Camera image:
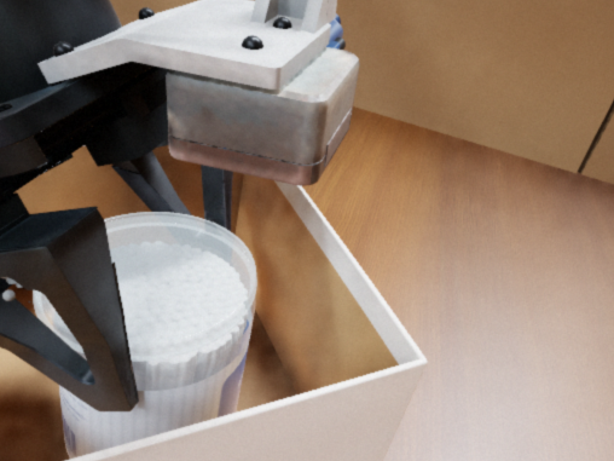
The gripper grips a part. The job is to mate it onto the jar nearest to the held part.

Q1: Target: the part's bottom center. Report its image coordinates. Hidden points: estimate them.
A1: (151, 281)
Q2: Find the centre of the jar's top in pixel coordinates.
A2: (159, 295)
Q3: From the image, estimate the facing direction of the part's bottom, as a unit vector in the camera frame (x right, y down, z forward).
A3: [-0.15, 0.82, 0.56]
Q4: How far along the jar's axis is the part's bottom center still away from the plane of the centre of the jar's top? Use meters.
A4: 0.0057 m
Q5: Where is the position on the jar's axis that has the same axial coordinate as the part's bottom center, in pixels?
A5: (160, 284)
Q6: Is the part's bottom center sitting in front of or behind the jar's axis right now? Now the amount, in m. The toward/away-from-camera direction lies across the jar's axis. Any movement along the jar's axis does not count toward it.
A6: Behind, 0.0014 m
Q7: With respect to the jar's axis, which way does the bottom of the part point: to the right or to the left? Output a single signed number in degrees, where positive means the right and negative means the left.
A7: 4
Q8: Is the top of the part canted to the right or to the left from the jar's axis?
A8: Left
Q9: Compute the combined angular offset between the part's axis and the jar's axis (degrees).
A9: 4 degrees
